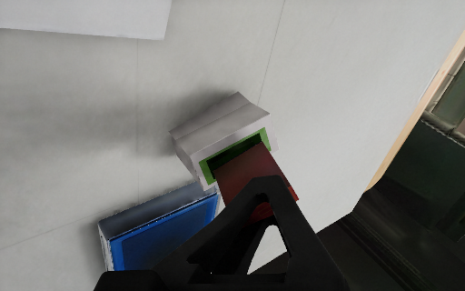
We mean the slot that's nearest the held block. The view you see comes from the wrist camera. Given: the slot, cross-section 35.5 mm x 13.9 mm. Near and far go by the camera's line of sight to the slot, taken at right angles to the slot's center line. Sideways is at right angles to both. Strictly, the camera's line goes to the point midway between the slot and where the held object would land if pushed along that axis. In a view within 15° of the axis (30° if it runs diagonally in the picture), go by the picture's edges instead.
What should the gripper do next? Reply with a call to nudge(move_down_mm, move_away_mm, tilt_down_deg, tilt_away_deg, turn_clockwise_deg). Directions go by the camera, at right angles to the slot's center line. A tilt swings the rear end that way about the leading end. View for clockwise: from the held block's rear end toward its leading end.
nudge(-0.4, 0.7, -12, 4, 12)
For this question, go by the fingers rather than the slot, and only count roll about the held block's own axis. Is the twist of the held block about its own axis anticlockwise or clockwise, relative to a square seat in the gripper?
anticlockwise
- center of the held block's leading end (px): (241, 161)
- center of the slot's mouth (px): (236, 156)
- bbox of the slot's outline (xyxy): [206, 132, 264, 179]
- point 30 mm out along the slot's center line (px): (262, 179)
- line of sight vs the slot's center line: 36°
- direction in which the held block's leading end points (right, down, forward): [-0.24, -0.49, 0.84]
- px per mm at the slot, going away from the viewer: 1.4
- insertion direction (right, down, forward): [-0.43, -0.37, 0.82]
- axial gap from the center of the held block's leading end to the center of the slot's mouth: 7 mm
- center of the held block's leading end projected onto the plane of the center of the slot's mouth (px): (235, 155)
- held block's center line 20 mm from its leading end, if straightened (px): (258, 177)
